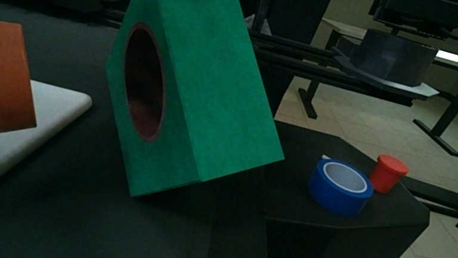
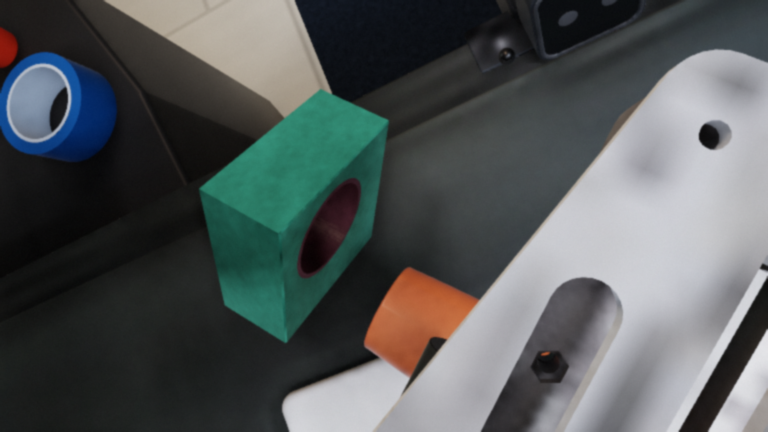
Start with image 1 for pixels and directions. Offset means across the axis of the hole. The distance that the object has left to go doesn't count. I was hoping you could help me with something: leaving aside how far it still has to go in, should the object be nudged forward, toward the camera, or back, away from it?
forward
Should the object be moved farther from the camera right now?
No
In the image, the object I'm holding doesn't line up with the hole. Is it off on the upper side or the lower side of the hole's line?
upper
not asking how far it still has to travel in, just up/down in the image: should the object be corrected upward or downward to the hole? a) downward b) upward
a
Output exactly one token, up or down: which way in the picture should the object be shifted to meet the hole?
down
